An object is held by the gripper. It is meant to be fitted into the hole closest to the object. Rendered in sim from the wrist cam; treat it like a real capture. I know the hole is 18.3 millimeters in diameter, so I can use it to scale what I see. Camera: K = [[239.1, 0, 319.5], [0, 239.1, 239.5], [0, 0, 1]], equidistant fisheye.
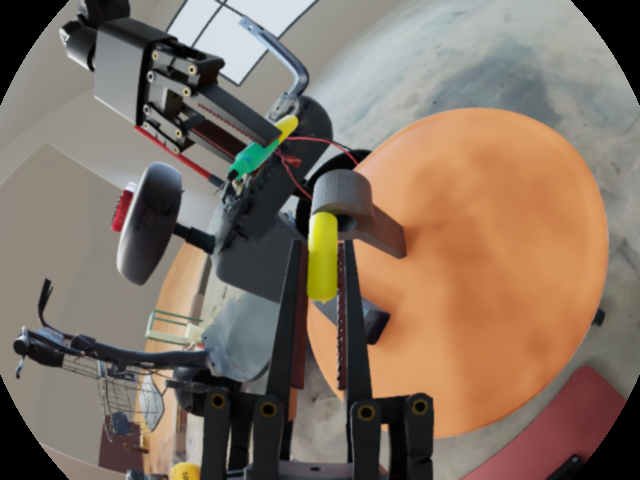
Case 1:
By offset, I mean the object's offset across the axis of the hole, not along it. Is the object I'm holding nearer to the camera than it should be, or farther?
It's nearer than it should be.
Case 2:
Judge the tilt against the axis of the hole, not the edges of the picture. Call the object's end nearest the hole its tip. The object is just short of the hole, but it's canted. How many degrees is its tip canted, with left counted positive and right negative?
+3°
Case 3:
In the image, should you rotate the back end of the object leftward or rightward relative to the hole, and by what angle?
Leftward, 3°
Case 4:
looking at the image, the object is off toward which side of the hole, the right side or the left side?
the left side
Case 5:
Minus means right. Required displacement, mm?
-11 mm
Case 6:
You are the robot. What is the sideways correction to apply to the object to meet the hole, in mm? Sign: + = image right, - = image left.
+11 mm
